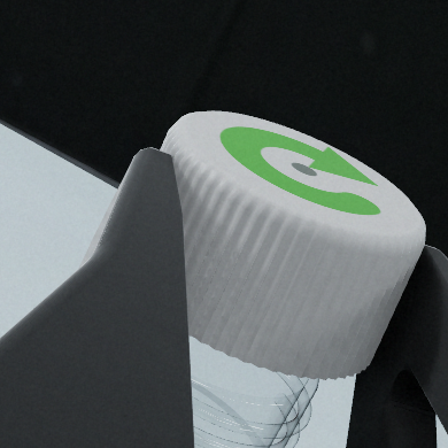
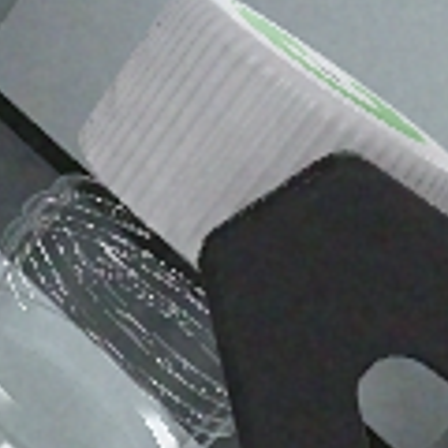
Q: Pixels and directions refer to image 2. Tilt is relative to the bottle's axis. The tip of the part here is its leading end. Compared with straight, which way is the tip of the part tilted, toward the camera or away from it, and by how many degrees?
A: Away from the camera, 3°

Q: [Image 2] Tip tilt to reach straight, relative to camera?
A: 3° toward the camera.

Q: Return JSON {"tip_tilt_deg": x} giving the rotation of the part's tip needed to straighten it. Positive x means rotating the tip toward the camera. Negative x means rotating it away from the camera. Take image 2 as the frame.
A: {"tip_tilt_deg": 3}

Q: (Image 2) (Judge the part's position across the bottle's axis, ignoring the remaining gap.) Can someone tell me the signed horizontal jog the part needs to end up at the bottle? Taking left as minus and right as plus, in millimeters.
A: -1 mm

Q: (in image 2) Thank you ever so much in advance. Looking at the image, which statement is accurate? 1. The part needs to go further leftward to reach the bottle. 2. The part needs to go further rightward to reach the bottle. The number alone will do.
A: 1

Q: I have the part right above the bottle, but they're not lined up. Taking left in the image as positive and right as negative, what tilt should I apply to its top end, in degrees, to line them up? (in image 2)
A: -3°

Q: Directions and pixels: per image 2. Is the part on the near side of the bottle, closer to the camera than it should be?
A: No

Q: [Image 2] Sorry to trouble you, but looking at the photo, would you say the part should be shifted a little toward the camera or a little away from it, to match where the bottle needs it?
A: toward

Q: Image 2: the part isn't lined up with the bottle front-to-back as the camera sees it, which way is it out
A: back, away from the camera
